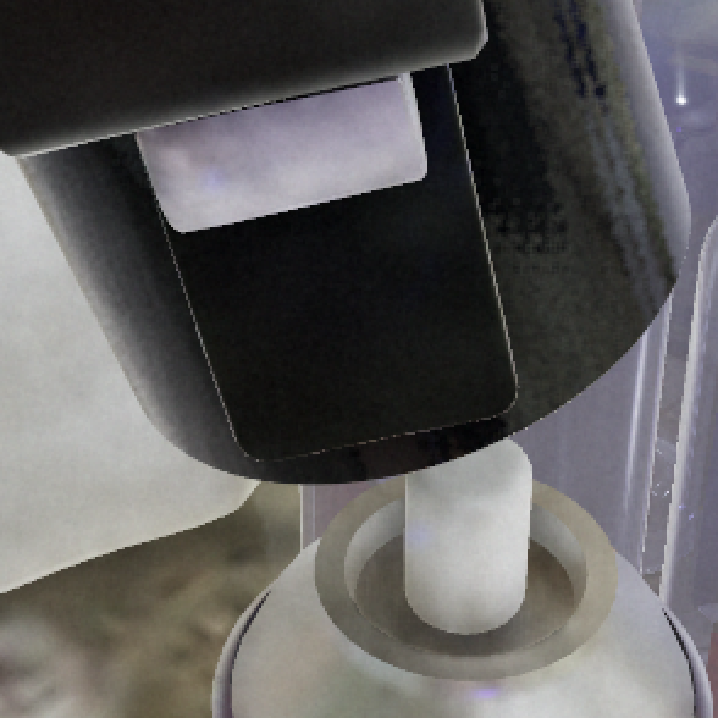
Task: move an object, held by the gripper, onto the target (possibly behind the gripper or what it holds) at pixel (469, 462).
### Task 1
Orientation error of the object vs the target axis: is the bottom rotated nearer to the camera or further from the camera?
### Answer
further

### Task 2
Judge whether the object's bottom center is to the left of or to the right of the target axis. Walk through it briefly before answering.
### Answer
Bottom at (401, 275), target at (469, 462)
Gap along the axis ≈ 20.2 mm
Pushed straight on, it lands at (400, 444)
Its miss has a component of 69.2 px to the left
Scale that way ≈ 10.55 px/mm
Offset = 69.2 / 10.55 = 6.6 mm
So: left

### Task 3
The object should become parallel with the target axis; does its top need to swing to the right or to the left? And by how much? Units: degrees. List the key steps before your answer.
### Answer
Bottom at (401, 275)
10 mm back along its center line: (367, 187)
If it were straight, that would be at (402, 181)
The difference has a component of 35.0 px to the left
At about 11.61 px/mm, that's 35.0 / 11.61 = 3.0 mm
Its top leans asin(3.0 / 10) = 17° that way, so its bottom points to the right
So: 17° right

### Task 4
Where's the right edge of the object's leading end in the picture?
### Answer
(690, 208)

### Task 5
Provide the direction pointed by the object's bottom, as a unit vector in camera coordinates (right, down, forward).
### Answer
[0.32, 0.71, 0.63]

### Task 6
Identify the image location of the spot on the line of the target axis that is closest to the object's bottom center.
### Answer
(475, 291)
